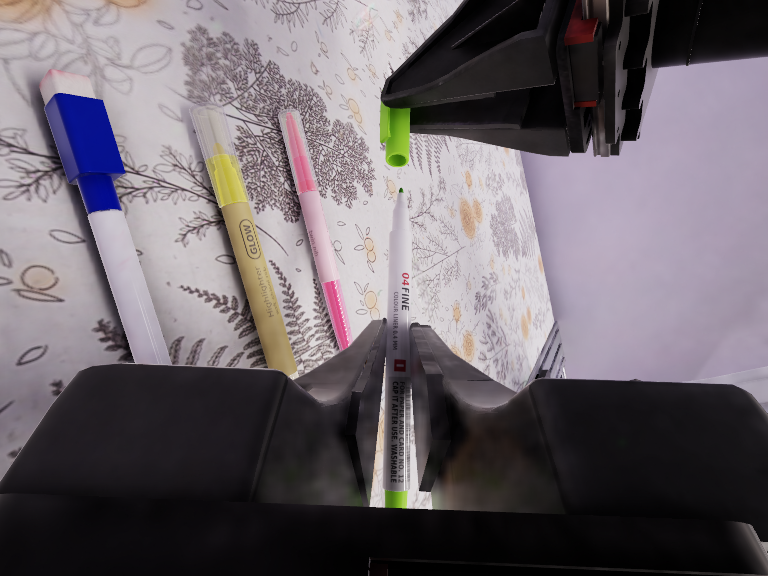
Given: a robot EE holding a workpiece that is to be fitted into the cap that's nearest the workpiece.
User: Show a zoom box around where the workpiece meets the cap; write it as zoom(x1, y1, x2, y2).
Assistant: zoom(340, 130, 470, 260)
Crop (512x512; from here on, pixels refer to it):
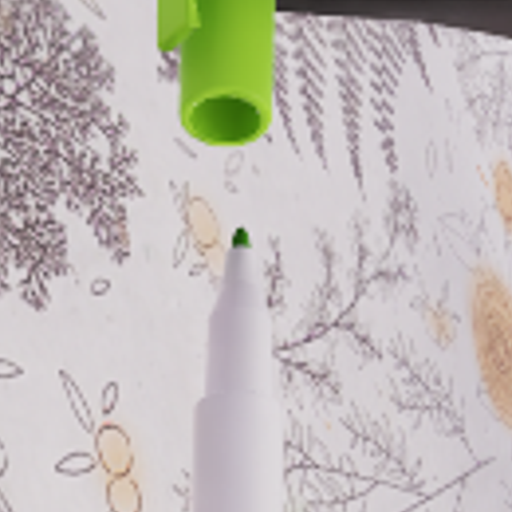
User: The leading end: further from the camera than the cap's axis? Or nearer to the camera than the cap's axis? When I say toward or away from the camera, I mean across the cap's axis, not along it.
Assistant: further
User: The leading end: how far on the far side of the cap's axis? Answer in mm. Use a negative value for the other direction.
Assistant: 4
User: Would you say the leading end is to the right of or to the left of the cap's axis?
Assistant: right
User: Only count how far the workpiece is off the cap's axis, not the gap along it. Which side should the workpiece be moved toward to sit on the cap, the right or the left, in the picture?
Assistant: left
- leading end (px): (241, 226)
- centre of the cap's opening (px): (225, 119)
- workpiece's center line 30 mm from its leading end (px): (237, 461)
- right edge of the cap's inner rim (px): (261, 119)
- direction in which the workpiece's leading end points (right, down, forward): [0.03, -0.96, 0.28]
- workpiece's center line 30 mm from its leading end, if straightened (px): (236, 460)
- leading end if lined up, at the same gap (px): (223, 209)
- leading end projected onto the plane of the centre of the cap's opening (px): (243, 138)
